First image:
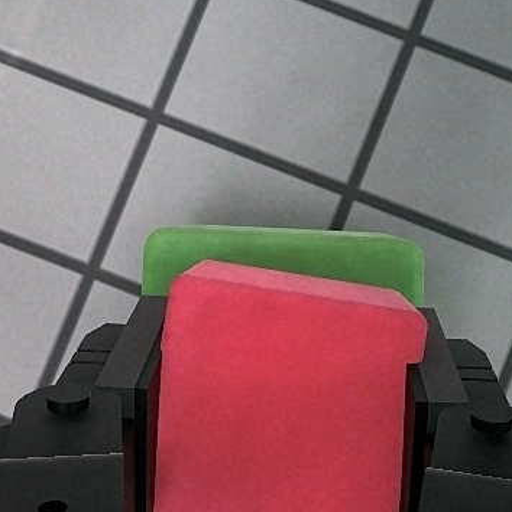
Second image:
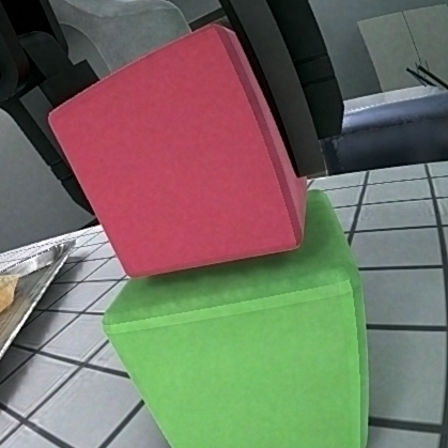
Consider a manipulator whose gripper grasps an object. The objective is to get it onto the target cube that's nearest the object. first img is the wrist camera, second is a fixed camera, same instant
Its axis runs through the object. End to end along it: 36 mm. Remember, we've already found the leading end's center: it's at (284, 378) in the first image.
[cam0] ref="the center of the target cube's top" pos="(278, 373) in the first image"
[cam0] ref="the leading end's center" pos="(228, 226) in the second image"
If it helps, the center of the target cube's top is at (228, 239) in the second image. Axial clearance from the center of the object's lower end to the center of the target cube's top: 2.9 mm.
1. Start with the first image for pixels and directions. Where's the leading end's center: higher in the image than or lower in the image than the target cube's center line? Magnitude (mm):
0.3 mm lower
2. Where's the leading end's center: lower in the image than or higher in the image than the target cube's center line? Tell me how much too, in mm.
0.3 mm lower
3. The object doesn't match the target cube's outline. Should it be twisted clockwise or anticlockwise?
anticlockwise
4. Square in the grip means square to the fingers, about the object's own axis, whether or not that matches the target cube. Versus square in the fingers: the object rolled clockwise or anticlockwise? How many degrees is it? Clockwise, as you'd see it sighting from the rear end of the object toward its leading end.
6.7° clockwise
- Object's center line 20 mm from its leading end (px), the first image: (281, 402)
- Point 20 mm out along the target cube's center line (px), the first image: (275, 395)
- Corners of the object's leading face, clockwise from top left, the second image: (185, 214), (308, 183), (304, 251), (126, 282)
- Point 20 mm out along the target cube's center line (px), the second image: (194, 153)
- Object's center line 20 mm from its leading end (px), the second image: (193, 139)
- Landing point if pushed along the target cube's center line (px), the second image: (232, 238)
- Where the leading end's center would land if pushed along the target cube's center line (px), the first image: (284, 375)
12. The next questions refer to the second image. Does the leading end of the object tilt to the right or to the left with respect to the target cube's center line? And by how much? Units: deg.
0.3° right
